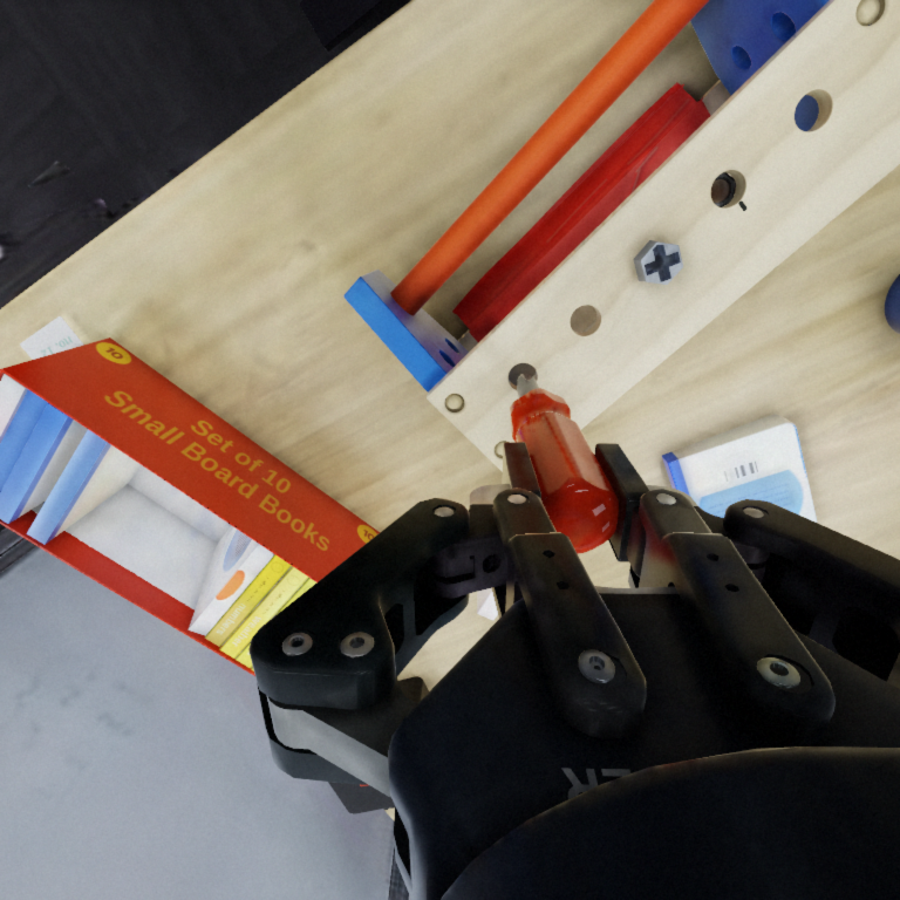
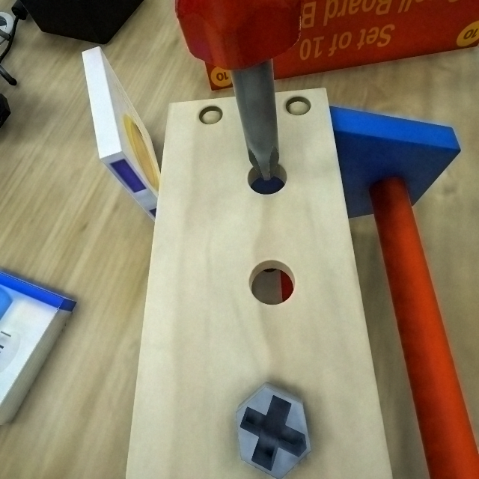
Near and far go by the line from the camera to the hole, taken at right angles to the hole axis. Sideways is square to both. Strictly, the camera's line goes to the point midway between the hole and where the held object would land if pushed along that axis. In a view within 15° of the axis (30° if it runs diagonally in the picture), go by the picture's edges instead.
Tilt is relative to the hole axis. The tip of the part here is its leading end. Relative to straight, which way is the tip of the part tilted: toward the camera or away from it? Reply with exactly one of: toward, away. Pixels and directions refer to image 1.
toward
